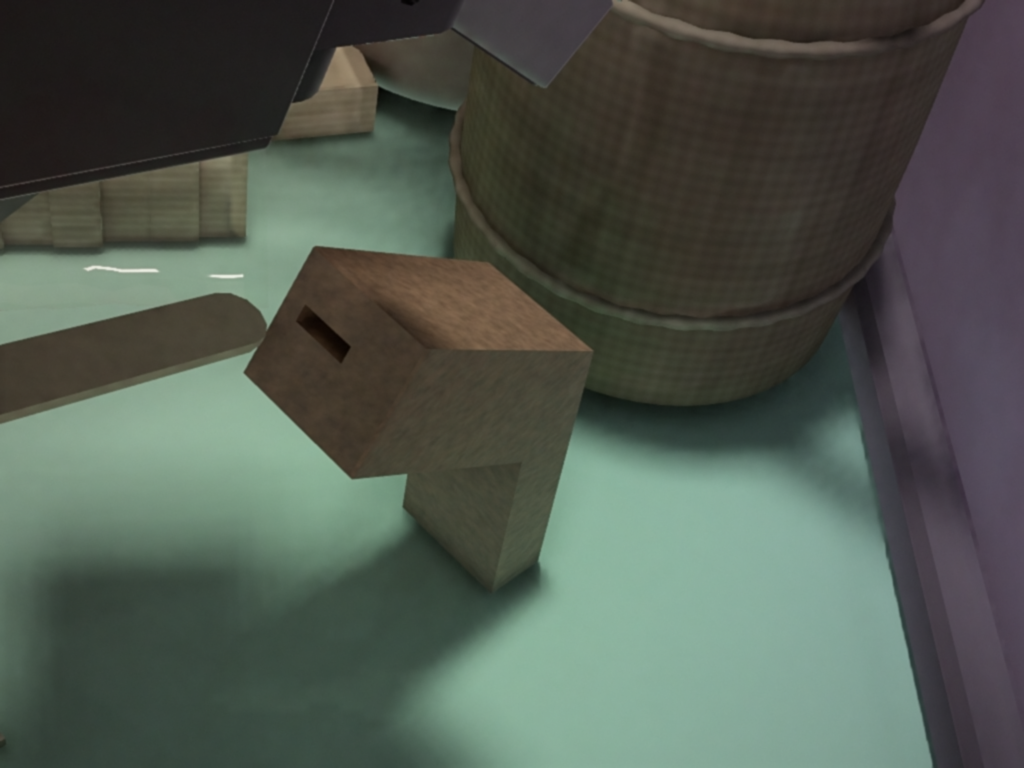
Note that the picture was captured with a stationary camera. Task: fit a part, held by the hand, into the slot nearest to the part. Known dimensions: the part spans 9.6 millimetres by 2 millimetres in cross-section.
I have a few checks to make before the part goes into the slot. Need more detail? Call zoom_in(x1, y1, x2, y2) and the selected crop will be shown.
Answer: zoom_in(0, 150, 380, 530)
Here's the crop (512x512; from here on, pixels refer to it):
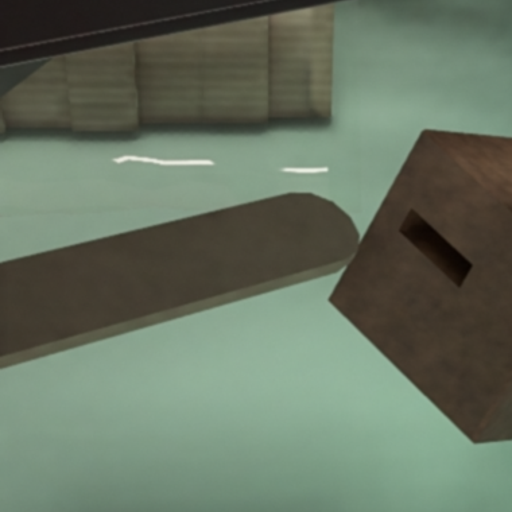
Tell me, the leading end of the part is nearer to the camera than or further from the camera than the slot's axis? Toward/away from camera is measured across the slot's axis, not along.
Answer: further
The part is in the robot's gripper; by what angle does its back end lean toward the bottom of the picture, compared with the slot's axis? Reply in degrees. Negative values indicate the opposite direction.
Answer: +12.4
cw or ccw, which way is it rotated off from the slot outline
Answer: cw
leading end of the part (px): (347, 223)
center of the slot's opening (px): (435, 247)
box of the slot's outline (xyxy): [398, 207, 473, 288]
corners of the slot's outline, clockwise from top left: (411, 207), (473, 264), (459, 288), (398, 230)
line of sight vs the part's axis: 47.3°
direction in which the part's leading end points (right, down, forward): [0.59, -0.22, 0.77]
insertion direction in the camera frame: [0.53, -0.01, 0.85]
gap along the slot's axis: 14 mm
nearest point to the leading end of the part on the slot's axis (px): (351, 245)
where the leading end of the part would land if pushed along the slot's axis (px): (430, 226)
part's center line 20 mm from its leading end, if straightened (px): (207, 218)
